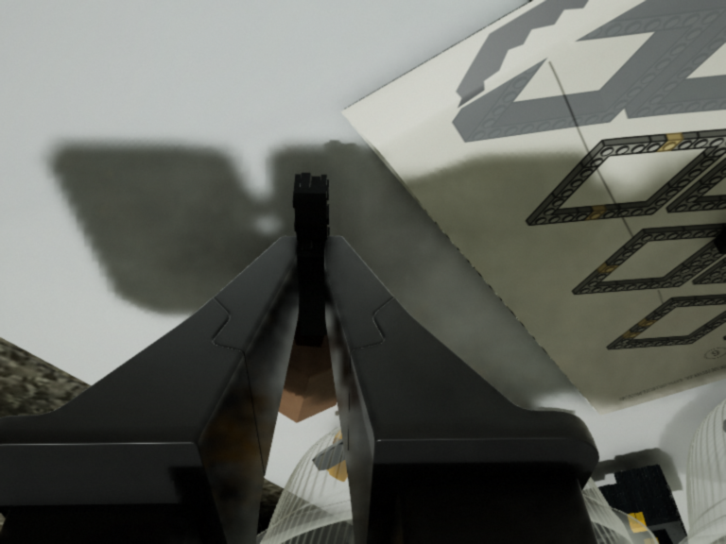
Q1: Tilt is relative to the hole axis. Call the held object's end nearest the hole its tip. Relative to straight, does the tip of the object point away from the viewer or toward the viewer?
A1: toward
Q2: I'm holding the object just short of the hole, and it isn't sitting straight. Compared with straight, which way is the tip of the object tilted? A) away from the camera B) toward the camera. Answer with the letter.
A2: B
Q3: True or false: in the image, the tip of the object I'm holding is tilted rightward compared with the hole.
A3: True
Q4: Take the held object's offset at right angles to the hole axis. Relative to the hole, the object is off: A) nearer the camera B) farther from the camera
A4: A
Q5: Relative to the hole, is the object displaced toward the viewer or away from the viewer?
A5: Toward the viewer
